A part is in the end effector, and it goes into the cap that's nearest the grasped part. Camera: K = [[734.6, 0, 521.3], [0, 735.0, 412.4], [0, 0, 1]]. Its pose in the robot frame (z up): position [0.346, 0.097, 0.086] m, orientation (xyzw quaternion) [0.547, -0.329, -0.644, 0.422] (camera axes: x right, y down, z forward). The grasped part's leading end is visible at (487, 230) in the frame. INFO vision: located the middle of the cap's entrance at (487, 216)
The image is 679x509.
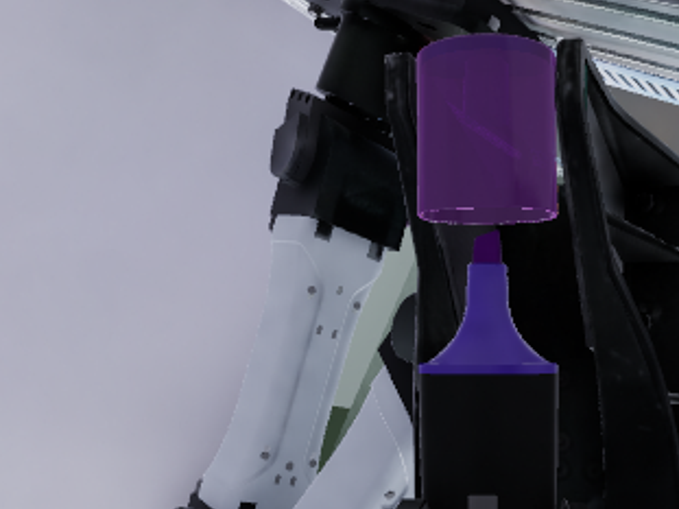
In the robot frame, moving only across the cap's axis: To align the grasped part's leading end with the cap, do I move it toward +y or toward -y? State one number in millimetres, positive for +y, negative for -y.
-0.1
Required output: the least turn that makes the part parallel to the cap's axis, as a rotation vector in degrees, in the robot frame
[0, 1, 0]
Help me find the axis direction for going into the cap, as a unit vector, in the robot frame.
[-0.11, 0.43, -0.90]
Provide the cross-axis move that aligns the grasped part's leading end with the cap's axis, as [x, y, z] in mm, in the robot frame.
[1.5, -0.1, -0.2]
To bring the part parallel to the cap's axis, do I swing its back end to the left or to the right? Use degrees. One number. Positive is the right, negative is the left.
0.0
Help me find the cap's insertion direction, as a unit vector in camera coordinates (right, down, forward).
[-0.01, -1.00, -0.08]
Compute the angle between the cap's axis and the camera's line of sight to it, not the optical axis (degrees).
79.5°
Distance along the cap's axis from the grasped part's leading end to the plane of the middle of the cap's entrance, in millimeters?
2.4 mm
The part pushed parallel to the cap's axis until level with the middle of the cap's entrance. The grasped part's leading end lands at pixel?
(487, 217)
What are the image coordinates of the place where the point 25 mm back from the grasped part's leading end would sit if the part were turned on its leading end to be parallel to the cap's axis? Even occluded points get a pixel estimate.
(488, 359)
